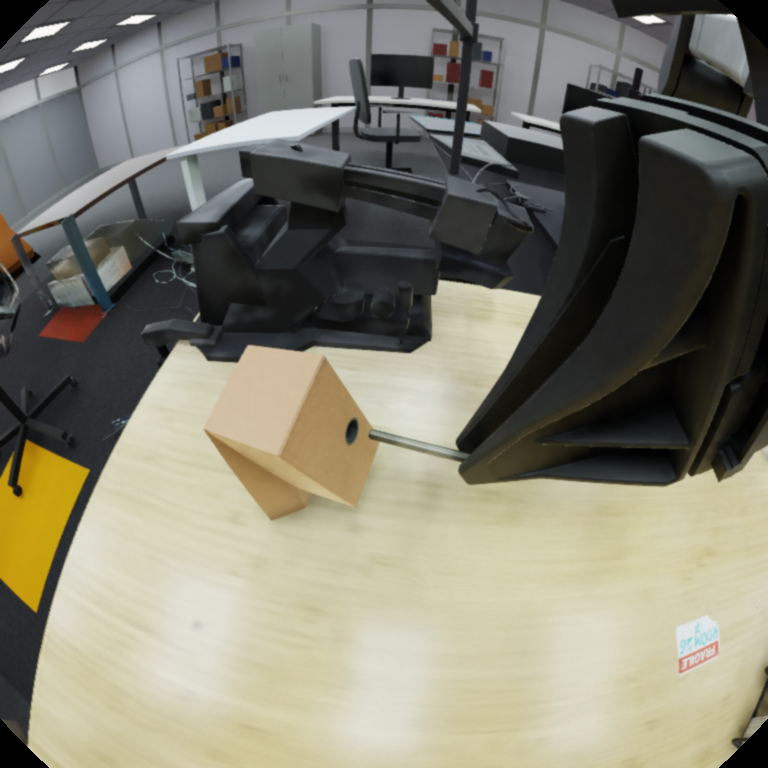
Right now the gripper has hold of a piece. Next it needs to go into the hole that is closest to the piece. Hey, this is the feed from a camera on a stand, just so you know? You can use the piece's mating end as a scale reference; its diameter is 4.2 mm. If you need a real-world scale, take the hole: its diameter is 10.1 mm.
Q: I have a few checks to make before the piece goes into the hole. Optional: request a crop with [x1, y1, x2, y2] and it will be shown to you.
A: [320, 360, 440, 480]
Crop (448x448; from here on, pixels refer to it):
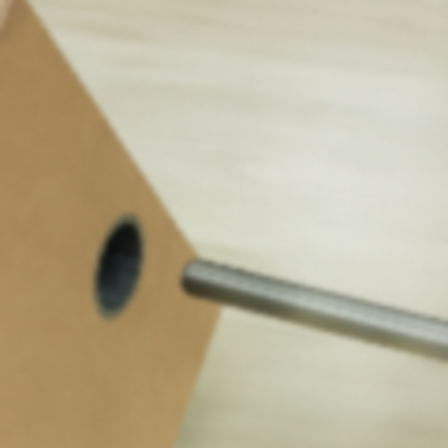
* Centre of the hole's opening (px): [120, 266]
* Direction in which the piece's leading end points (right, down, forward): [-0.93, -0.20, 0.32]
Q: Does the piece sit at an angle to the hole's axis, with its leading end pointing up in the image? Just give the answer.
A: Yes
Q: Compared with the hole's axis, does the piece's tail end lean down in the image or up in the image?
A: Down
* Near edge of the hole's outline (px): [100, 262]
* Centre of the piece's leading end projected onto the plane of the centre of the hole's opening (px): [120, 260]
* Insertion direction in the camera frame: [-0.92, -0.15, 0.37]
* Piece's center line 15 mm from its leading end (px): [317, 309]
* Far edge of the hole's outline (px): [138, 271]
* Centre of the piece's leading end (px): [186, 275]
